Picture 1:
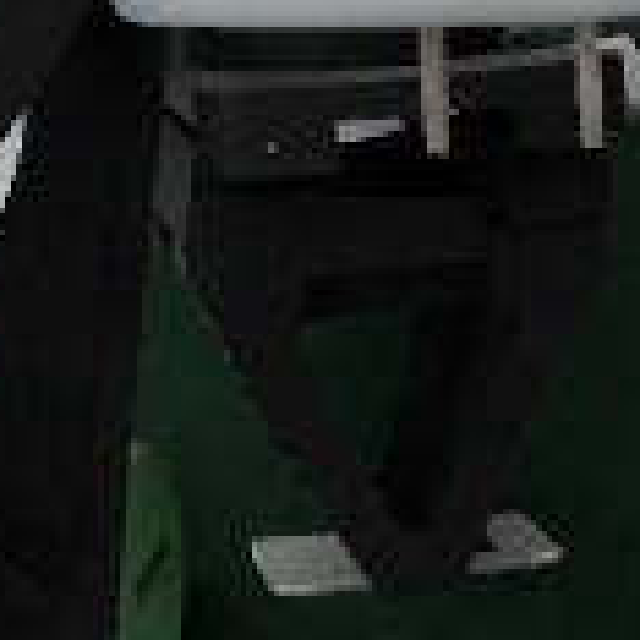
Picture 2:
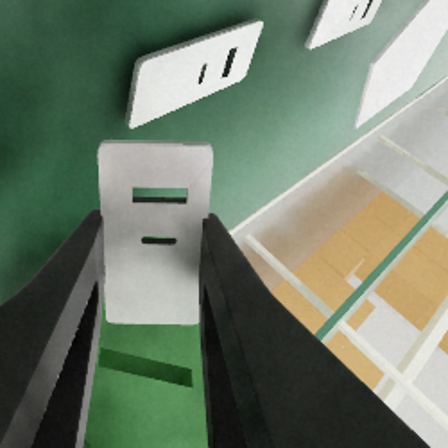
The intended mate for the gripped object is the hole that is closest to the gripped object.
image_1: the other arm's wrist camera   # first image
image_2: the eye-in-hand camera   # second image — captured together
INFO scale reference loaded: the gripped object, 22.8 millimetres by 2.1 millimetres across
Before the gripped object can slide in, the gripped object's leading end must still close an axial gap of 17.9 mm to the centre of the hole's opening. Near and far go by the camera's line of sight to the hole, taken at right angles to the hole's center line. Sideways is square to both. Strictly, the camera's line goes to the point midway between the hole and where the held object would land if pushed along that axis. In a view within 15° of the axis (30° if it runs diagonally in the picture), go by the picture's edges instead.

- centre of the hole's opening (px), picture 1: (152, 570)
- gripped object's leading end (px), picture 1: (260, 567)
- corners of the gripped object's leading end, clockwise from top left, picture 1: (248, 540), (272, 587), (273, 597), (249, 549)
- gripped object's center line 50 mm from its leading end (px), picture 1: (536, 535)
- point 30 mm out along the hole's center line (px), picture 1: (328, 578)
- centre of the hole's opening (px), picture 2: (146, 367)
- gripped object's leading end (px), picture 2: (153, 320)
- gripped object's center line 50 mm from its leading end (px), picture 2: (155, 146)
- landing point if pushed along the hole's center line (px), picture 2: (130, 363)
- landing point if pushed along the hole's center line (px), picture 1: (157, 562)
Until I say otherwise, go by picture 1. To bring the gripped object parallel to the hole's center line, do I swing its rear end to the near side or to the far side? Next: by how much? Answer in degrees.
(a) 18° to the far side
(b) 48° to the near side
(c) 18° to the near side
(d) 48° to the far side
c
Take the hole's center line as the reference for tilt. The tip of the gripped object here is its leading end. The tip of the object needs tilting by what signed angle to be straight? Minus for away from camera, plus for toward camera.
-18°
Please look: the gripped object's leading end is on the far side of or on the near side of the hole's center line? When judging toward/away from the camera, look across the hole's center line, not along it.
far side
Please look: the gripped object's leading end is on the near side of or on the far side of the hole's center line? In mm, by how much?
far side, 4 mm
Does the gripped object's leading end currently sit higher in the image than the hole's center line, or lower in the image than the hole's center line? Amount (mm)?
higher, 2 mm
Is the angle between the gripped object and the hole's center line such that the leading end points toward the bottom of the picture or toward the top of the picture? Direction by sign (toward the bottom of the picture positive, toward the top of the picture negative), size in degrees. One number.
+7
